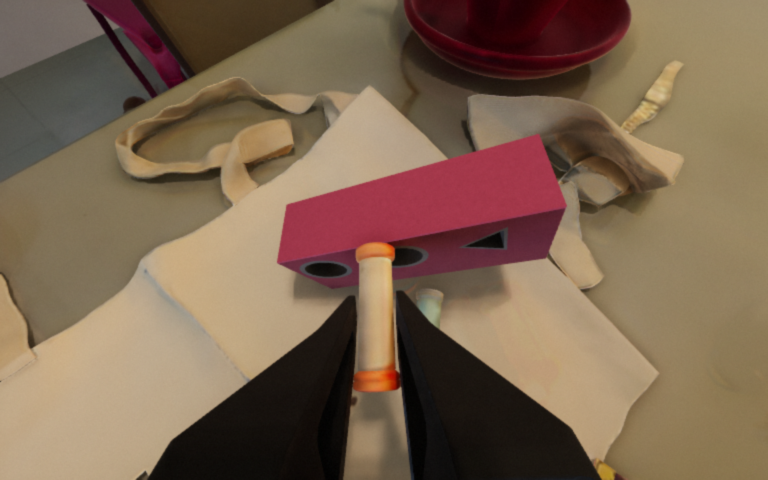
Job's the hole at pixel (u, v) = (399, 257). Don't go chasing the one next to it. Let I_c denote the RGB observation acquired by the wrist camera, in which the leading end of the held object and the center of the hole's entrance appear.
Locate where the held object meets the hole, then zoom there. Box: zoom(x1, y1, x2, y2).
zoom(240, 200, 470, 430)
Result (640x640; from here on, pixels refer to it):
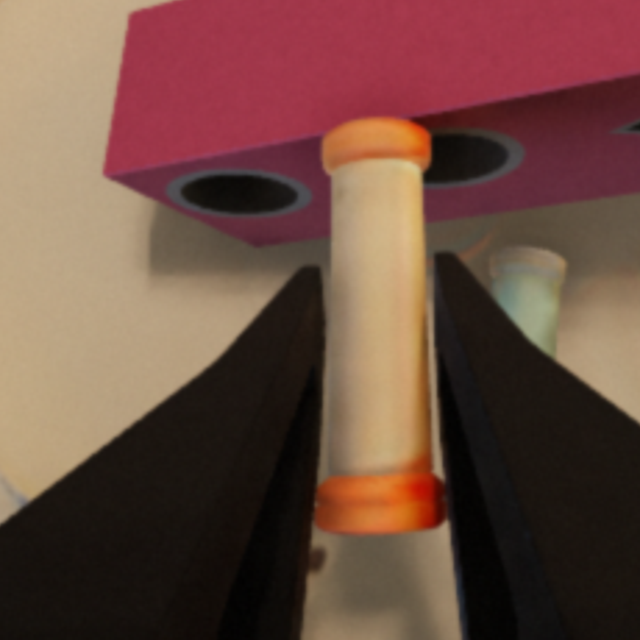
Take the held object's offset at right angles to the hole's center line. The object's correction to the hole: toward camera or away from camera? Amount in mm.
Away from camera, 16.6 mm.
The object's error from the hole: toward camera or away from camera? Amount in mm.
Toward camera, 16.6 mm.
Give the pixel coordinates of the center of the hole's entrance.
(444, 160)
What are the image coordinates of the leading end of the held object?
(375, 136)
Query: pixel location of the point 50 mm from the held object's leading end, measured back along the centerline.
(380, 462)
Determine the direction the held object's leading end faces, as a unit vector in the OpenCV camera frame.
[-0.03, -0.91, 0.42]
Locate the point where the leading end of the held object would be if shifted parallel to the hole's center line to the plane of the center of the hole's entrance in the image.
(375, 125)
